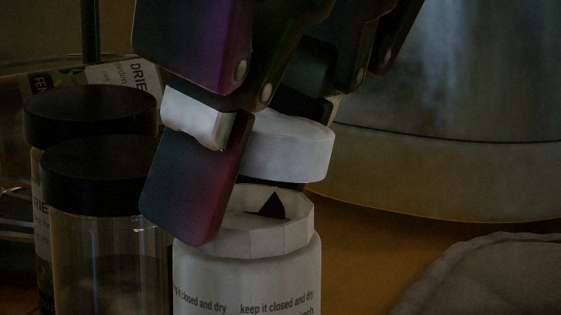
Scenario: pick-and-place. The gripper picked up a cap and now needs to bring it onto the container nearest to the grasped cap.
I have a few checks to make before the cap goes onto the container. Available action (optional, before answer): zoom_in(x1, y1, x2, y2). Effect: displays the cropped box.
zoom_in(160, 80, 390, 310)
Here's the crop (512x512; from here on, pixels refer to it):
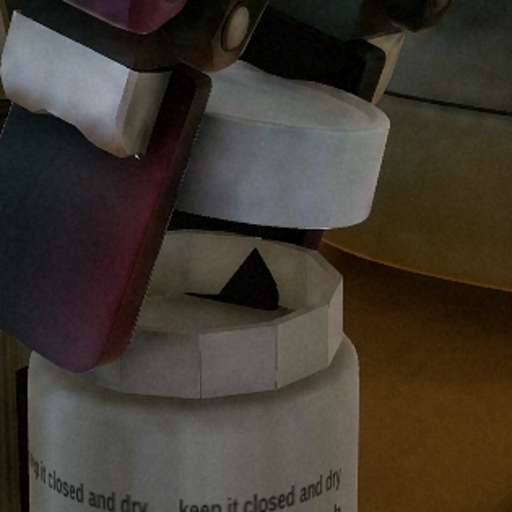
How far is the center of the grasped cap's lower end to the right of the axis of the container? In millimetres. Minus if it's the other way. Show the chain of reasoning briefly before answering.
Leading end at (198, 178), container at (193, 279)
Gap along the axis ≈ 13.1 mm
Pushed straight on, it lands at (198, 281)
Its miss has a component of 5.4 px right
Scale that way ≈ 8.29 px/mm
Offset = 5.4 / 8.29 = 0.7 mm
=> 0.7
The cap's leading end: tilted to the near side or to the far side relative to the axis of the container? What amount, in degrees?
near side, 7 degrees
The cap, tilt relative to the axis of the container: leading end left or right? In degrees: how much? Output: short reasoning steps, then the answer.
Leading end at (198, 178)
10 mm back along its center line: (215, 97)
If it were straight, that would be at (198, 98)
The difference has a component of 17.8 px right
At about 8.44 px/mm, that's 17.8 / 8.44 = 2.1 mm
Its upper end leans asin(2.1 / 10) = 12° that way, so its leading end points left
=> left, 12 degrees
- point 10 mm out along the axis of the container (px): (193, 201)
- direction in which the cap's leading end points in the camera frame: [-0.21, 0.96, 0.19]
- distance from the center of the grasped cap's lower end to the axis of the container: 0.8 mm
